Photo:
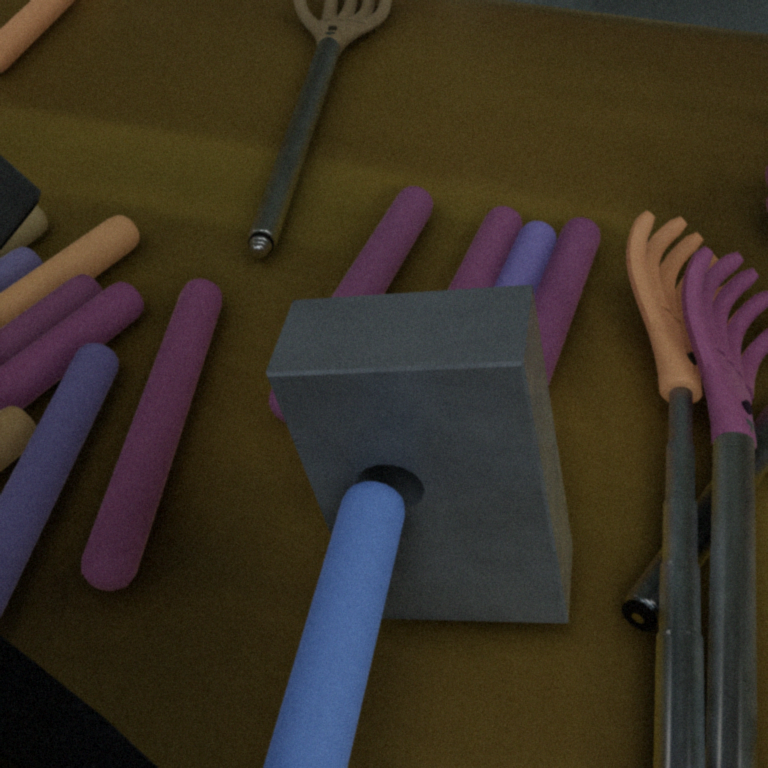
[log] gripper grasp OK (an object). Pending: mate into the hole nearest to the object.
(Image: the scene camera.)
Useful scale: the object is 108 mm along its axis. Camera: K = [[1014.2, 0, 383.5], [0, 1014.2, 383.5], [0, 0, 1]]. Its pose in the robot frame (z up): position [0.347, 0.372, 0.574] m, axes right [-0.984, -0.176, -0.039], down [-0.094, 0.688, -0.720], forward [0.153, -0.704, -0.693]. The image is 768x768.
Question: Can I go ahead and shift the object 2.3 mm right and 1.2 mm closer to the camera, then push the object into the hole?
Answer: Yes. It's already straight, so go ahead.

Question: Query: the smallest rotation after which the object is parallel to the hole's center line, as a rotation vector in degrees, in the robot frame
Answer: [-1, 0, 1]

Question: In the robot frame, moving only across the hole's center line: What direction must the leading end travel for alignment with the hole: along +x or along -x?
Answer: -x

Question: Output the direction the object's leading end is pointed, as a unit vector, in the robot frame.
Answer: [-0.02, -1.00, -0.01]

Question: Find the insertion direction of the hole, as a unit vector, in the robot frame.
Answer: [0.00, -1.00, 0.00]

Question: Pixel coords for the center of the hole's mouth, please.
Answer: (390, 487)

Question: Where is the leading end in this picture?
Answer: (375, 498)

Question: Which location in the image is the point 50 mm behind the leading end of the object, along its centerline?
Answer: (314, 732)

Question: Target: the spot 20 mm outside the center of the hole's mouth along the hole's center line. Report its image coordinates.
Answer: (371, 570)

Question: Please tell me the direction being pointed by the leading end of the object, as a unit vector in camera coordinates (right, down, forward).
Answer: [0.19, -0.68, 0.71]

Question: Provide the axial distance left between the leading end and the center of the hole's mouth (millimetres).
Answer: 2.5 mm

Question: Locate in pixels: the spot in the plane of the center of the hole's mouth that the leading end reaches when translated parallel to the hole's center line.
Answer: (378, 488)

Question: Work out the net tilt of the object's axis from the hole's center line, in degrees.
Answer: 1 degree
